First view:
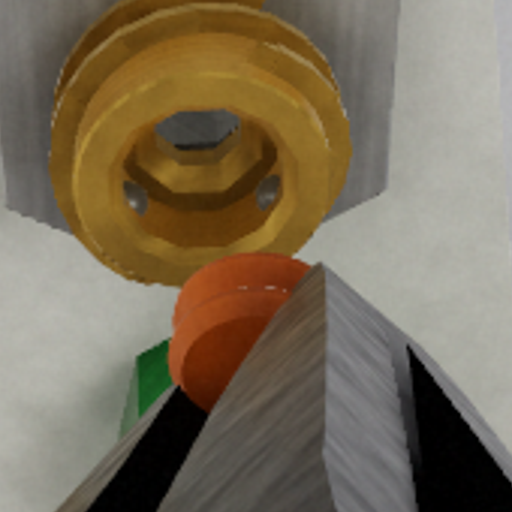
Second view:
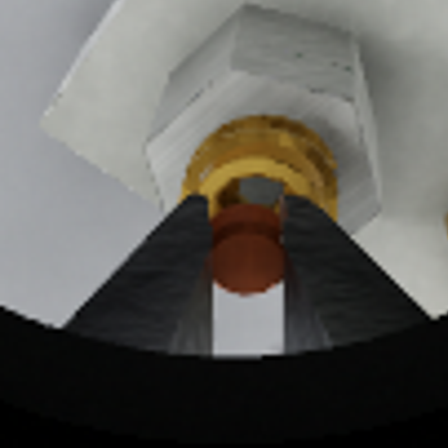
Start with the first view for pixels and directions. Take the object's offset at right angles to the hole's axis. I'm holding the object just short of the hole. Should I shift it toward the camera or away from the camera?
I should shift it toward the camera.
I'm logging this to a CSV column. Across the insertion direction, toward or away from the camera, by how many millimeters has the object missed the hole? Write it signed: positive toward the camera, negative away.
-2.6
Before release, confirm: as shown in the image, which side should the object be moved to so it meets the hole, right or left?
Left
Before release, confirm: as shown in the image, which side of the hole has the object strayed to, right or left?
Right
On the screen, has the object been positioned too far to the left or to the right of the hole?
It has been positioned too far to the right.
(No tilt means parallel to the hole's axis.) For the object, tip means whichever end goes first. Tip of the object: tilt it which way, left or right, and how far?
7° to the left
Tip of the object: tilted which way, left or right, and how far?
7° to the right
